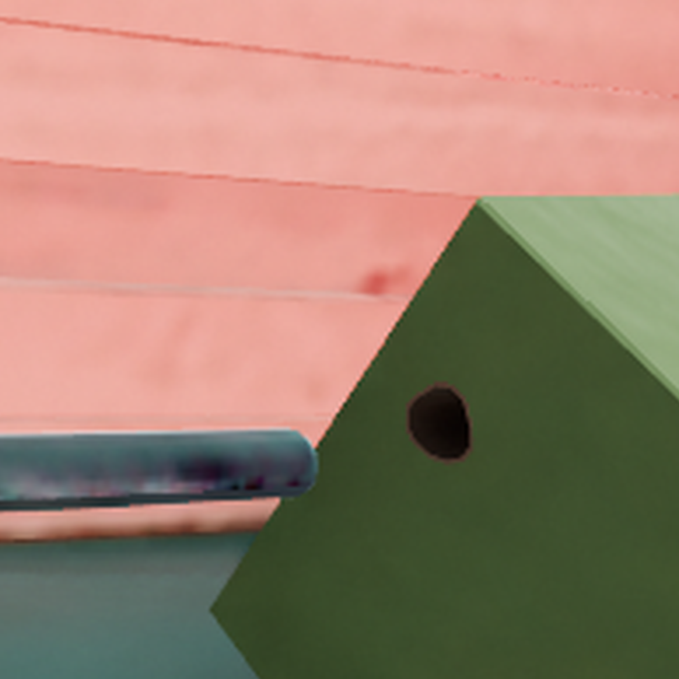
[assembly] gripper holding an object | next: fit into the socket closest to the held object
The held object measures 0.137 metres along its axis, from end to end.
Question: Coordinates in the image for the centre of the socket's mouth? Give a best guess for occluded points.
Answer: (439, 426)
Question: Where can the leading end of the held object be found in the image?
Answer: (304, 463)
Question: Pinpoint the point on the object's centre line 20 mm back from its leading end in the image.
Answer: (81, 469)
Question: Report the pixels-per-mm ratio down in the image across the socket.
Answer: 10.5
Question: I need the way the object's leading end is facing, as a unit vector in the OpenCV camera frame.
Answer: [0.84, 0.01, 0.54]
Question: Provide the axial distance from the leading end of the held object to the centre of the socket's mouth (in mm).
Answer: 28.0 mm
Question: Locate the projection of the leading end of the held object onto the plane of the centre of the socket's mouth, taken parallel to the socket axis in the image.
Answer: (512, 424)
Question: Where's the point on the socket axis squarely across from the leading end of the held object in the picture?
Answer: (230, 463)
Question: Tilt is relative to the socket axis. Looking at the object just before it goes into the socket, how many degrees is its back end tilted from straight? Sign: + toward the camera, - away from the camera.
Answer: -9.6°
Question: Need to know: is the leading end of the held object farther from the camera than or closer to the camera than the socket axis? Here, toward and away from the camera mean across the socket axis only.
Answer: closer
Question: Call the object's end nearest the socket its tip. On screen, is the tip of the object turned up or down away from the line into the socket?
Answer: down
